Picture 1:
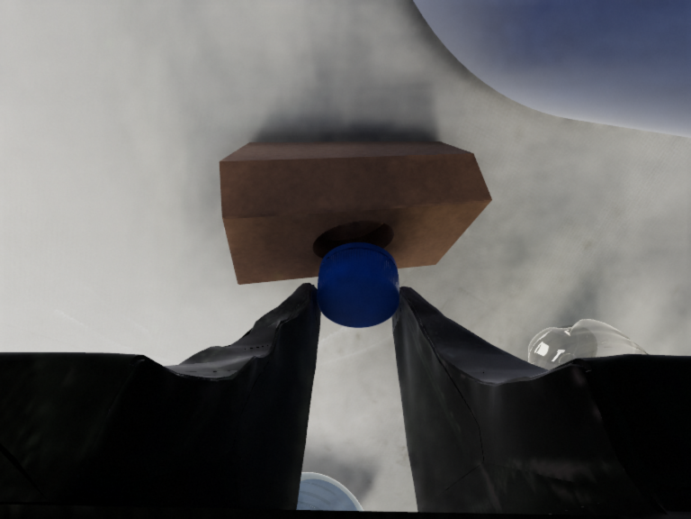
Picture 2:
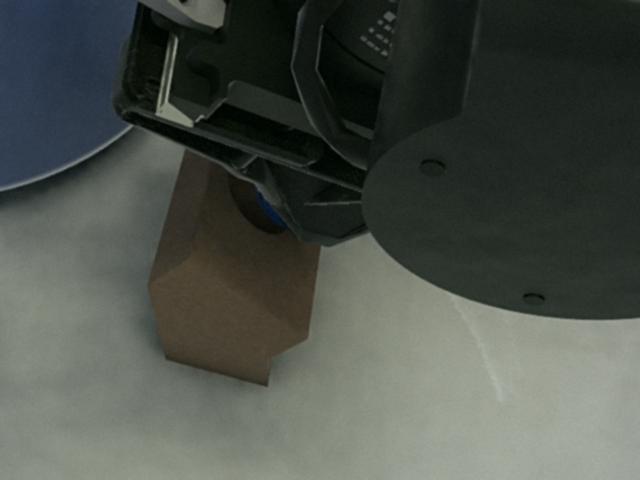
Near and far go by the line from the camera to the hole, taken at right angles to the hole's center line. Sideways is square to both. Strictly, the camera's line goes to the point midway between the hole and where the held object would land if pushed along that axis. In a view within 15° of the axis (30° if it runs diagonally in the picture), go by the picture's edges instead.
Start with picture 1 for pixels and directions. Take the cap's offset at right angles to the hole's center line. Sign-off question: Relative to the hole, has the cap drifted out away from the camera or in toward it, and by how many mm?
Out away from the camera, 7.1 mm

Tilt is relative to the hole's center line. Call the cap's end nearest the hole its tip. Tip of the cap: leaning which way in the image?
Right

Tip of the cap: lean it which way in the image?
Left

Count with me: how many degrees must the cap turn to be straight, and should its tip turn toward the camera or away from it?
24 degrees, toward the camera.

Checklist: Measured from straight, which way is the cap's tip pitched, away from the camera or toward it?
The tip is pitched 24° away from the camera.
